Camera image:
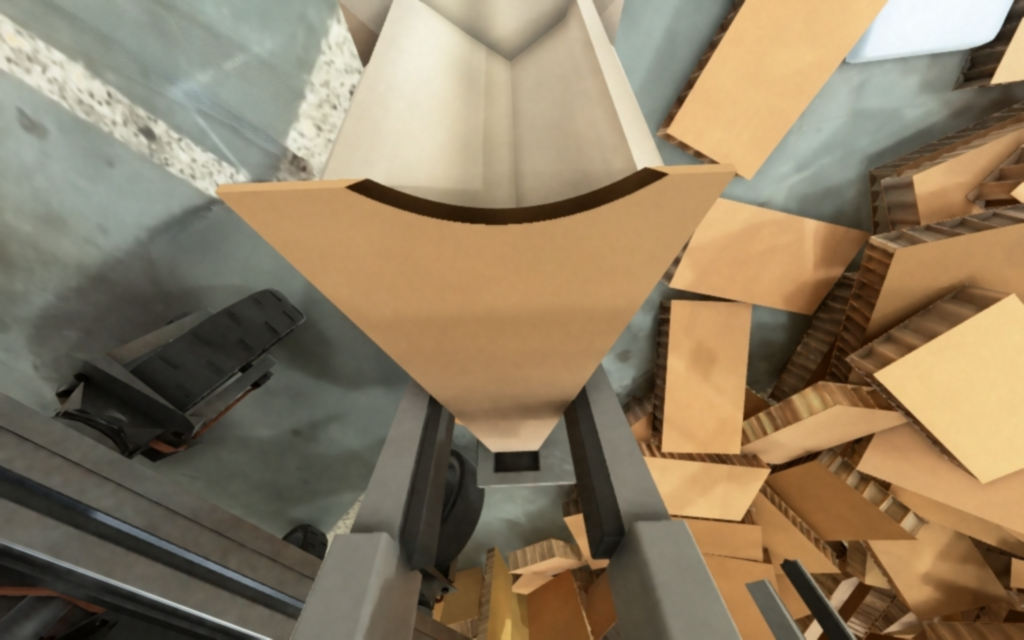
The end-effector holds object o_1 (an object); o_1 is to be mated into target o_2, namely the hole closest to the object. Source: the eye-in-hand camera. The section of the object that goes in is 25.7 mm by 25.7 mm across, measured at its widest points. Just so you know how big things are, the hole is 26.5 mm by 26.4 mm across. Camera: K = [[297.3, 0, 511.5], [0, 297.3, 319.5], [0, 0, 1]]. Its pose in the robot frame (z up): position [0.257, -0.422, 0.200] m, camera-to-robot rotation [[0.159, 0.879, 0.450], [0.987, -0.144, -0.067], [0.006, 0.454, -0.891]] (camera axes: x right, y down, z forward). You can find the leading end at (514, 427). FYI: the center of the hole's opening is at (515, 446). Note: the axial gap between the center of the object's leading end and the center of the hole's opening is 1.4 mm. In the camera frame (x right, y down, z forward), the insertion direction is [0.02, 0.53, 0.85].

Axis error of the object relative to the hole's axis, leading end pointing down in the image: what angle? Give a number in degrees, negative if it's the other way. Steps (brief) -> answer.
Leading end at (514, 427)
50 mm back along its center line: (512, 411)
If it were straight, that would be at (512, 402)
The difference has a component of 8.5 px down in the image
At about 2.24 px/mm, that's 8.5 / 2.24 = 3.8 mm
Its rear end leans asin(3.8 / 50) = 4° that way, so its leading end points up in the image
So: -4

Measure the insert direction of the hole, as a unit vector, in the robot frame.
[0.85, -0.11, -0.51]

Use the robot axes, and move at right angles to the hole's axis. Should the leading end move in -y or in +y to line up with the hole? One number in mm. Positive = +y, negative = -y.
0.1

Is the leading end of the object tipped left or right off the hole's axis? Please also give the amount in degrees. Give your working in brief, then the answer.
Leading end at (514, 427)
50 mm back along its center line: (512, 411)
If it were straight, that would be at (512, 402)
The difference has a component of 0.4 px right
At about 2.24 px/mm, that's 0.4 / 2.24 = 0.2 mm
Its rear end leans asin(0.2 / 50) = 0° that way
So: 0°

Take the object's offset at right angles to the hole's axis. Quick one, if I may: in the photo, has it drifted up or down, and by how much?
Up, 10.0 mm

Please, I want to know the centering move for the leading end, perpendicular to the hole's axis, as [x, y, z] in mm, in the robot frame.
[5.2, 0.1, 8.6]

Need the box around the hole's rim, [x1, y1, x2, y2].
[492, 421, 540, 472]

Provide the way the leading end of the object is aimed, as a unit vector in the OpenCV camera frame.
[0.02, 0.47, 0.88]

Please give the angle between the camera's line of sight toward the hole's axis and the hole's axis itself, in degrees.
9°

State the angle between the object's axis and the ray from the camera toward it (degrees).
8°

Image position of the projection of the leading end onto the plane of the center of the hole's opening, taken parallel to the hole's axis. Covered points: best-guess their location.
(514, 428)
